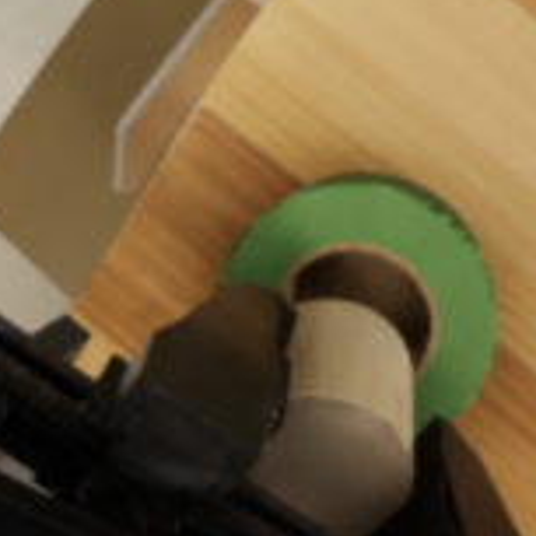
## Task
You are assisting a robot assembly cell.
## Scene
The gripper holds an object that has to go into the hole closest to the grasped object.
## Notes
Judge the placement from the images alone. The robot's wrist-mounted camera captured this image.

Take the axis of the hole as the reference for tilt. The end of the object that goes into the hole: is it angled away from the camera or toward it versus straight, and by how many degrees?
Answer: Toward the camera, 11°
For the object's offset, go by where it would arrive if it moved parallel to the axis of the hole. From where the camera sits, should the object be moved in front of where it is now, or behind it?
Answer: in front
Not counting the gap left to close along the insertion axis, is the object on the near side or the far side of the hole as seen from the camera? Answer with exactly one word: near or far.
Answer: far
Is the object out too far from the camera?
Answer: Yes
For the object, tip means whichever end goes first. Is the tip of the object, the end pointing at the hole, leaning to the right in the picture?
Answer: No
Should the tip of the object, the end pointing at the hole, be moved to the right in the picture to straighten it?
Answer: Yes
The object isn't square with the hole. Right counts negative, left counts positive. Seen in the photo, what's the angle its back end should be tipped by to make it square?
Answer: 7°
